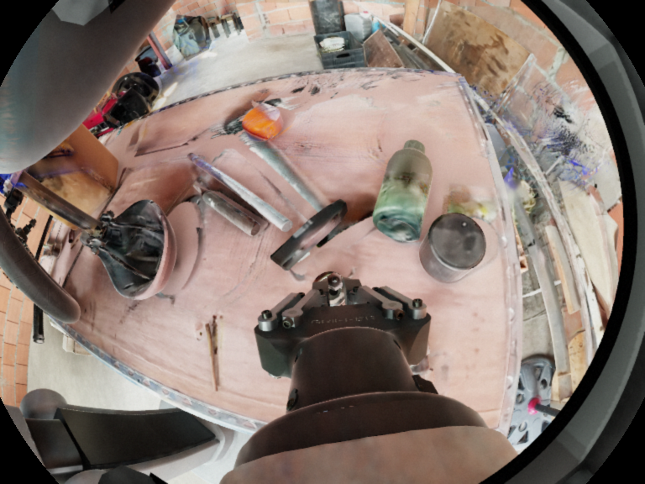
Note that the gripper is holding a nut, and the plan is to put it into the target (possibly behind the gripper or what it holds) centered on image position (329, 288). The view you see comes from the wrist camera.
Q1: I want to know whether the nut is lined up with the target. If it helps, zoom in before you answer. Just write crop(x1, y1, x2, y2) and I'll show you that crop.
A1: crop(290, 250, 390, 350)
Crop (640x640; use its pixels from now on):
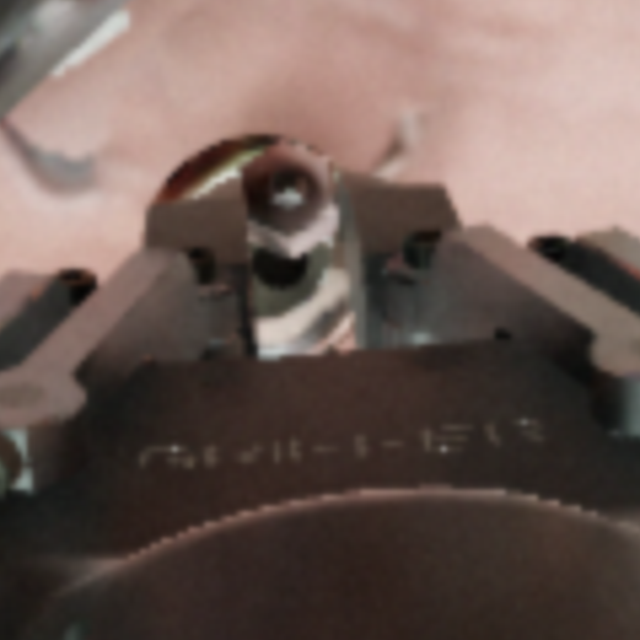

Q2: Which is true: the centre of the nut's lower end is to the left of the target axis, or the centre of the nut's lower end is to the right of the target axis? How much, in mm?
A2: right, 6.9 mm

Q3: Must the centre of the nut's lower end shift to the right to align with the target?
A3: no

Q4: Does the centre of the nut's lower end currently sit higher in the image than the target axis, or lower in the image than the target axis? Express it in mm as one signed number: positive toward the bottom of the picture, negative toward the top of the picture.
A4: -0.8

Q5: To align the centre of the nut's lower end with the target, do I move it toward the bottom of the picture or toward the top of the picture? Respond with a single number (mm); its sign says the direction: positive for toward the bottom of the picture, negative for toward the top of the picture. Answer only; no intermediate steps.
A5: 0.8

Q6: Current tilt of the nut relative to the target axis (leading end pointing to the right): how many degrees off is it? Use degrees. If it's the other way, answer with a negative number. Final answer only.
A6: -6

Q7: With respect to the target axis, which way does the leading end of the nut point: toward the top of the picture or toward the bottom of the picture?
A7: down

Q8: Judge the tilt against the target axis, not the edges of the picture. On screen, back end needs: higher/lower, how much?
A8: Lower, 8°

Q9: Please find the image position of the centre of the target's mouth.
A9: [255, 244]

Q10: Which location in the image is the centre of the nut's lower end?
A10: [287, 212]

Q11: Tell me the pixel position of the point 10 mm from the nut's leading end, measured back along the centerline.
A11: [287, 185]

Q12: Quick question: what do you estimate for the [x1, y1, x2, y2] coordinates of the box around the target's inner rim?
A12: [178, 169, 334, 321]

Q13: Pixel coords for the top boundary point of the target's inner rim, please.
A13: [255, 168]

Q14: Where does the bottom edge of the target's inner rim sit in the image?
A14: [256, 322]

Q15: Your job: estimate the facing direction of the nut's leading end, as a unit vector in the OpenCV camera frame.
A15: [0.04, 0.53, 0.85]

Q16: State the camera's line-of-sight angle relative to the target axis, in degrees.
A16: 14 deg

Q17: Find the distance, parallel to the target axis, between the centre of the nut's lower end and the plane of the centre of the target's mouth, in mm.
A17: Can't tell exactly when looking along the axis: about 6 to 33 mm. A side view would help.

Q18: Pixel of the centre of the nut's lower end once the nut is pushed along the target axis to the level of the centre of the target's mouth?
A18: [298, 238]

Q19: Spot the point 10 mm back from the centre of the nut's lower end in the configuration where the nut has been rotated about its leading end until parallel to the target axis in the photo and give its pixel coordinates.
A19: [280, 195]
